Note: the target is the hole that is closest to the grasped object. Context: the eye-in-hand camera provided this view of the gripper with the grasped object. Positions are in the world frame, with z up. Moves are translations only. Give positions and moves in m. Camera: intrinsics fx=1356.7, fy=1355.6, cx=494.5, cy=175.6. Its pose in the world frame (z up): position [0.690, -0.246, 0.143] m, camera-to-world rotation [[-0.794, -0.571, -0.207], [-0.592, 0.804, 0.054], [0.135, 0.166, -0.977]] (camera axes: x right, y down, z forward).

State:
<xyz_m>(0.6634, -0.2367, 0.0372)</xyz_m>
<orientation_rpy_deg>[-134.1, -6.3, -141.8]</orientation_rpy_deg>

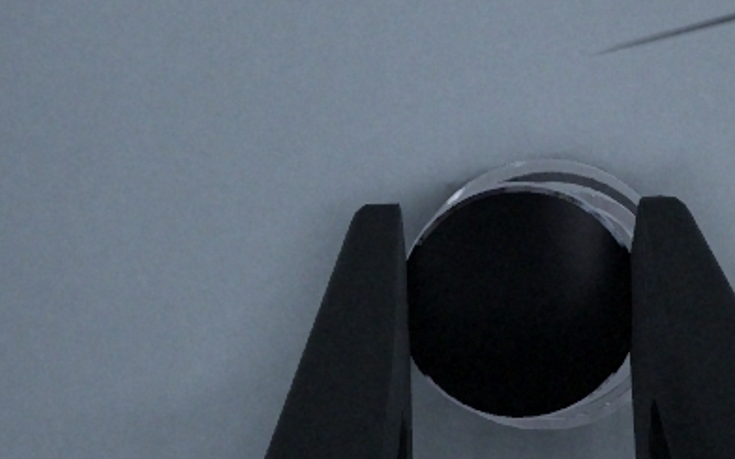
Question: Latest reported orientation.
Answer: [-134.1, -6.3, -141.8]
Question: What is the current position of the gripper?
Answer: (0.6634, -0.2367, 0.0372)
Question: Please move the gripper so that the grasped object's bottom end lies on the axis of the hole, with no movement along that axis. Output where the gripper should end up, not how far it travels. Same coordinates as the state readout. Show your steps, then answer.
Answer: Now at (0.6634, -0.2367, 0.0372)
Move by (-0.0111, 0.0019, 0.0000)
x: 0.6634 - 0.0111 = 0.6523
y: -0.2367 + 0.0019 = -0.2348
z: 0.0372 + 0.0000 = 0.0372
So: (0.6523, -0.2348, 0.0372)
